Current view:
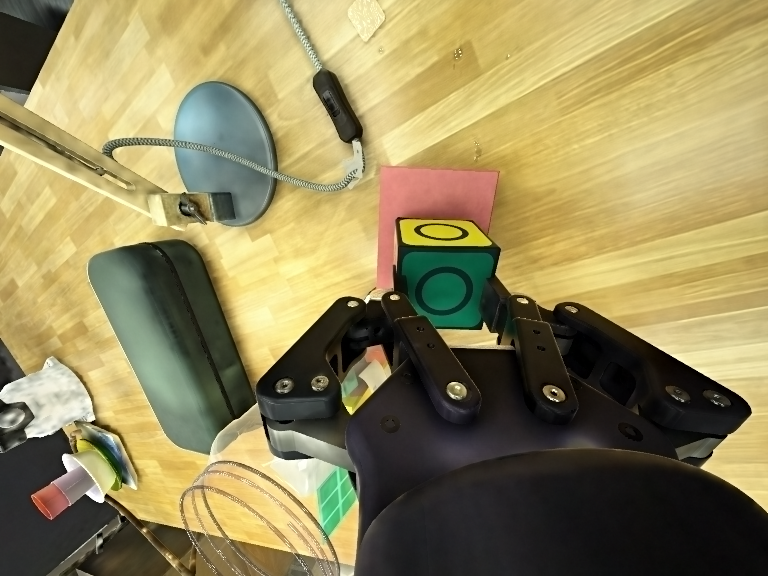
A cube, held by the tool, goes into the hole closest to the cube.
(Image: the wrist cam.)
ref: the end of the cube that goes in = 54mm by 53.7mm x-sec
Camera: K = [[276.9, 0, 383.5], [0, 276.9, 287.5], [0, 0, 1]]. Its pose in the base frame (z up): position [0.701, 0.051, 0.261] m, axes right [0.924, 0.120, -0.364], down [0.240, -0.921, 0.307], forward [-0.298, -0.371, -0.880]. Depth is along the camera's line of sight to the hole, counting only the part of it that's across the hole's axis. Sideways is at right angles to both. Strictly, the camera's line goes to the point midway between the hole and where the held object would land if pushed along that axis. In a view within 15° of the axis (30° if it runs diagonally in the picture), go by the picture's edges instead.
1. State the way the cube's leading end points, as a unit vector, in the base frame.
[-0.37, 0.12, -0.92]

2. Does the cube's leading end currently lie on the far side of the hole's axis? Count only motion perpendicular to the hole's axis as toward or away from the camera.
No

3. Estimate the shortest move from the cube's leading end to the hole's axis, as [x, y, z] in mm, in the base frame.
[1.1, -2.3, -0.3]

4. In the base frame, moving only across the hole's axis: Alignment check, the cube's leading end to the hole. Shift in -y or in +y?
-y

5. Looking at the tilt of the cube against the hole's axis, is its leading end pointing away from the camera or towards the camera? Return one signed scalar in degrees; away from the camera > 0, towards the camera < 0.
-8

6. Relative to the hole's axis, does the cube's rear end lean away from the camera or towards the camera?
Away

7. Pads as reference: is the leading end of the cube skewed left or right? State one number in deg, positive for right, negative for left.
0

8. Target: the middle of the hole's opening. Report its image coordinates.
(430, 256)

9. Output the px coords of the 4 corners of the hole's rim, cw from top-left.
(396, 217), (473, 221), (462, 292), (392, 287)

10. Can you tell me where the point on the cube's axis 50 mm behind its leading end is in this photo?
(442, 288)

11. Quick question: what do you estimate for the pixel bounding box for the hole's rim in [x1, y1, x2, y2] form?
[392, 217, 473, 292]

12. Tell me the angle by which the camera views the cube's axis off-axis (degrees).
24 degrees

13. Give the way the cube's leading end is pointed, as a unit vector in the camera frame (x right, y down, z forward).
[0.01, -0.48, 0.88]

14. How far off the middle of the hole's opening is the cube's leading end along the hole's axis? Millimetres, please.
Can't tell exactly from this far: about 0 to 13 mm. A closer look would settle it.

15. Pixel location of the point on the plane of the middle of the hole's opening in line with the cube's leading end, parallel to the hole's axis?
(429, 253)

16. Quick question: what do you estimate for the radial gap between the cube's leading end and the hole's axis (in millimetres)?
3 mm
